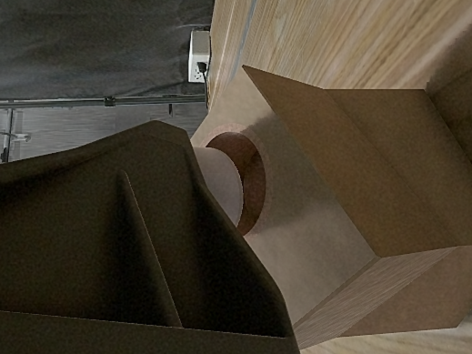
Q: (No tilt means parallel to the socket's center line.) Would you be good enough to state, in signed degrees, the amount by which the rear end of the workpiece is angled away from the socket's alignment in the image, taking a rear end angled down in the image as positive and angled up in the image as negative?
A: +3°

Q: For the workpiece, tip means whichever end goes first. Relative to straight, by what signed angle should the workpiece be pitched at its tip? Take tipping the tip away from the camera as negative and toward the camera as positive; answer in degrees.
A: +2°

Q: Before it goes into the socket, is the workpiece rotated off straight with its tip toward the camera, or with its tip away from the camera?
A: It's rotated with its tip away from the camera.

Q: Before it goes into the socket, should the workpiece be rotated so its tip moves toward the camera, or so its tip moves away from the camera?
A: It should be rotated so its tip moves toward the camera.

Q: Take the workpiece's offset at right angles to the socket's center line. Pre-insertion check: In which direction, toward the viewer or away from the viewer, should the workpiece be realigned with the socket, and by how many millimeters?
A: Toward the viewer, 6.4 mm

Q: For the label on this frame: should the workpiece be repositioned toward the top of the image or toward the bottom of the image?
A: Top

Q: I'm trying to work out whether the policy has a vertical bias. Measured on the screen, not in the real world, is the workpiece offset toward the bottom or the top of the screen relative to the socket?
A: Bottom

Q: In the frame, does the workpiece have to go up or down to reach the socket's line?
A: It has to go up in the frame.
